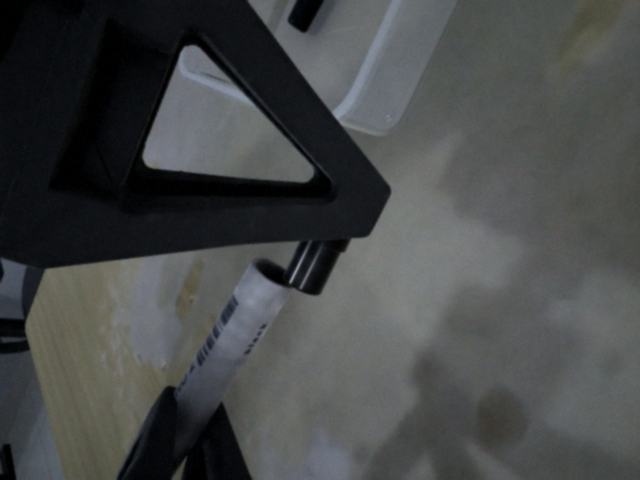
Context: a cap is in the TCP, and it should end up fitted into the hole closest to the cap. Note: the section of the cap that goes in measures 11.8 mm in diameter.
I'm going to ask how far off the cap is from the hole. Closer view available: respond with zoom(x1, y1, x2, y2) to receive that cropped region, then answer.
zoom(250, 230, 380, 360)
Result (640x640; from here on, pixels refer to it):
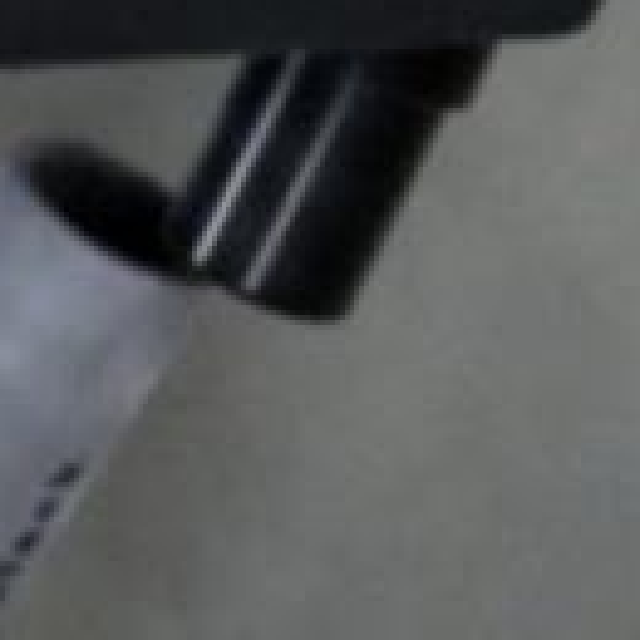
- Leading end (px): [255, 275]
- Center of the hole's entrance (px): [121, 207]
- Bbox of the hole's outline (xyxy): [27, 143, 212, 273]
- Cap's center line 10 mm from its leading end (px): [328, 120]
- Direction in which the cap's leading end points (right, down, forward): [-0.42, 0.89, 0.18]
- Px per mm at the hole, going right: 17.4
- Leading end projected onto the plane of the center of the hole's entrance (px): [244, 291]
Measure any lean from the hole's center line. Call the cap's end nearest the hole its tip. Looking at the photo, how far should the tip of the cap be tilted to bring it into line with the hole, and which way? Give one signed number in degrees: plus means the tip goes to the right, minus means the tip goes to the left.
-6.9°
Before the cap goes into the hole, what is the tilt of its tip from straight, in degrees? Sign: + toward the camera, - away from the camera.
+5.7°
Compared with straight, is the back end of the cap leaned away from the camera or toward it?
Away from the camera
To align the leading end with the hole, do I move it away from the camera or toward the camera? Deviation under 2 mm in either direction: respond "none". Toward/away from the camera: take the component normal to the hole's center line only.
none
